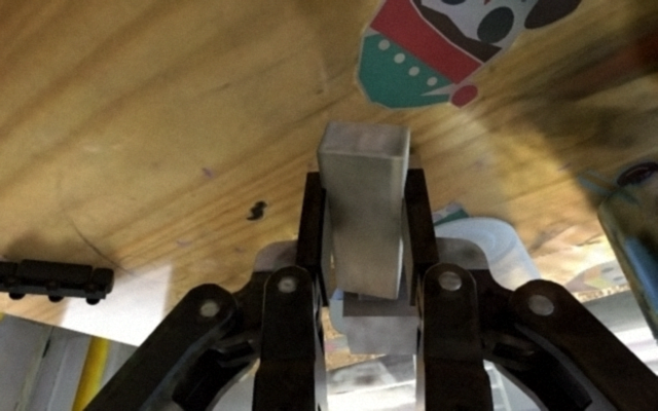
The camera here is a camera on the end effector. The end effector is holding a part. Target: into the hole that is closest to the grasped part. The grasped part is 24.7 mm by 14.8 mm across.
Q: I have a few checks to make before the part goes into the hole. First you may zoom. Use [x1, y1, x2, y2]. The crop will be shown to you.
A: [220, 100, 480, 360]
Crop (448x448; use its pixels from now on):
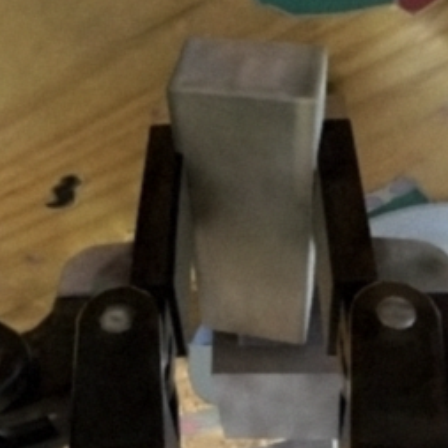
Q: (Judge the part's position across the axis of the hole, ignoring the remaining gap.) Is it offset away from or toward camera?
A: Toward
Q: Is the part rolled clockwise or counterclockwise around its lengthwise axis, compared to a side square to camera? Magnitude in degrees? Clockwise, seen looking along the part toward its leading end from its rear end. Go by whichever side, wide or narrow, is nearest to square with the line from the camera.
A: Clockwise, 12 degrees
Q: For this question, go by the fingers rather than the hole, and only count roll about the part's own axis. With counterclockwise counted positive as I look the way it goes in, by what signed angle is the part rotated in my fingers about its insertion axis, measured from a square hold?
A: -11°
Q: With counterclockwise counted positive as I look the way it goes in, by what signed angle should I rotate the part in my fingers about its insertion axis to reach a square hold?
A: 11°
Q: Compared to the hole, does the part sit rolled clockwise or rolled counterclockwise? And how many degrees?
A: Clockwise, 11 degrees
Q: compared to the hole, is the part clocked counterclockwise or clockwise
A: clockwise
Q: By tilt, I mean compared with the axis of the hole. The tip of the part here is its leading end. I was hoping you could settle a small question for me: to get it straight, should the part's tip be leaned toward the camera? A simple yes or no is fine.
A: No
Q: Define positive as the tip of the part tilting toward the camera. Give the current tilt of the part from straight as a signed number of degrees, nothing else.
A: 6
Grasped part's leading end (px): (258, 310)
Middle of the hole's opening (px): (289, 315)
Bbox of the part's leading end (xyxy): [202, 278, 312, 346]
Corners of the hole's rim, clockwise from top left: (238, 287), (339, 286), (345, 345), (238, 345)
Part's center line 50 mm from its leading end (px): (252, 171)
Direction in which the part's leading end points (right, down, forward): [0.10, 0.67, 0.74]
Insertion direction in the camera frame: [0.11, 0.59, 0.80]
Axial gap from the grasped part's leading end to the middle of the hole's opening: 4.1 mm
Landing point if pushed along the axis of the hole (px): (258, 318)
